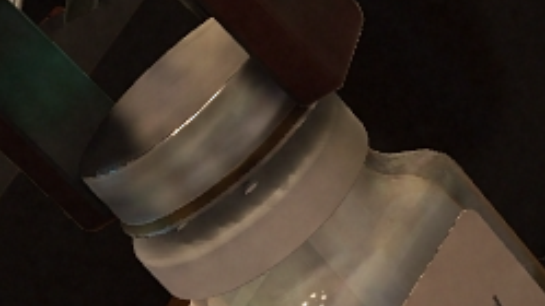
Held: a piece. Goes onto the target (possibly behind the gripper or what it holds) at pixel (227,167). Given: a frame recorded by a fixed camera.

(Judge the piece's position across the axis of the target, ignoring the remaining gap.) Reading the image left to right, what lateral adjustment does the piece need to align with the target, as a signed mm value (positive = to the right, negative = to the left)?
-3 mm

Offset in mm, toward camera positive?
-3 mm

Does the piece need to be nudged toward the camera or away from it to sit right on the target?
Toward it

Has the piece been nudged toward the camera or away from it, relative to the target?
Away from it

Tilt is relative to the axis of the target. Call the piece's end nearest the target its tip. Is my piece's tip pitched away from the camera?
No.

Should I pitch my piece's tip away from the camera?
Yes.

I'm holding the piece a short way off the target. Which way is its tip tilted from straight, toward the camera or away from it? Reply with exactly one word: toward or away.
toward
